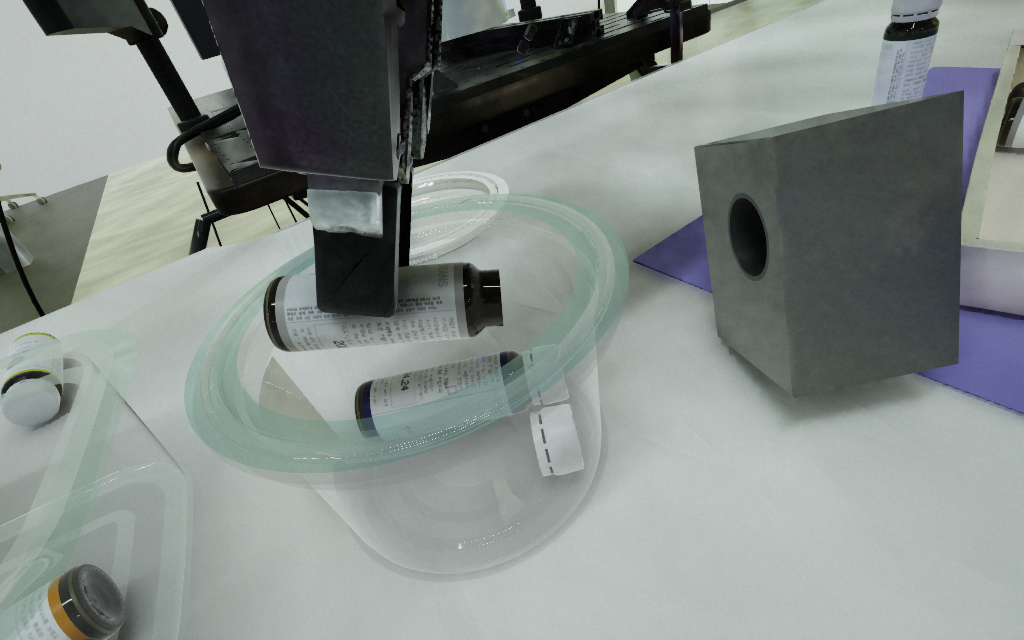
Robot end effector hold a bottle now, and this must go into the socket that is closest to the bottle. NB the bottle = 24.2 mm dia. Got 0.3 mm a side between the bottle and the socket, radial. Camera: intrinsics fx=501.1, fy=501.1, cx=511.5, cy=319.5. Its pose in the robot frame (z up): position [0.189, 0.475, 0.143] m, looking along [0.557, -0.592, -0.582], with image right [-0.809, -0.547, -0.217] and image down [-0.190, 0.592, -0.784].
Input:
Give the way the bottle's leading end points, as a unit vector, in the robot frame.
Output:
[-0.78, -0.60, -0.17]
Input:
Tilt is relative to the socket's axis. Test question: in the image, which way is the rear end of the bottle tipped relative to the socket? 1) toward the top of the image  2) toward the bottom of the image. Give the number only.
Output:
1
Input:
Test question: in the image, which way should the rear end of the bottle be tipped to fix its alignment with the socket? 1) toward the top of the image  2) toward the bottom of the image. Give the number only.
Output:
2
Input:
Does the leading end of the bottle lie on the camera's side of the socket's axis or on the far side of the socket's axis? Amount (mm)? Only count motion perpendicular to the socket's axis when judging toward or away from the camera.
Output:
camera's side, 2.0 mm
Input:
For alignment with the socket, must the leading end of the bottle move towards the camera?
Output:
no
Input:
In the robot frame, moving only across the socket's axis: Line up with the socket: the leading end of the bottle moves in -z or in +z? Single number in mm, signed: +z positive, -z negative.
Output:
-0.4
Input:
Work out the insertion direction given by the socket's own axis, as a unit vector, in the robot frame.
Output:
[-0.78, -0.63, 0.00]
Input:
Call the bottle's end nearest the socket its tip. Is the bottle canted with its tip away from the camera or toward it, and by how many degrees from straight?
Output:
Tip away from the camera, 4°
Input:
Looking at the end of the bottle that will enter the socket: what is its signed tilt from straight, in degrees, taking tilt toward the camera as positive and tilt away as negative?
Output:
-4°
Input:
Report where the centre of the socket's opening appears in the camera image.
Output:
(747, 237)
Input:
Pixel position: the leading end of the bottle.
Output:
(501, 297)
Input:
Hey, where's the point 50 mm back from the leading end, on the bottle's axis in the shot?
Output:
(343, 309)
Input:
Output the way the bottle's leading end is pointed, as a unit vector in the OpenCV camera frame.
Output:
[1.00, -0.08, 0.02]
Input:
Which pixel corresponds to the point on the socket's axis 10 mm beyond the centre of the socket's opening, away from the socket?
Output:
(715, 245)
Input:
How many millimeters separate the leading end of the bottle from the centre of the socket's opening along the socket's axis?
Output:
79.0 mm
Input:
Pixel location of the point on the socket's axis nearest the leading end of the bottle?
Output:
(501, 294)
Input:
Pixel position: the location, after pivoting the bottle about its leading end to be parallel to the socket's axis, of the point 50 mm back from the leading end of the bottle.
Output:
(351, 332)
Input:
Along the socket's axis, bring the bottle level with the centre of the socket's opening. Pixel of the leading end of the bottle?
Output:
(750, 239)
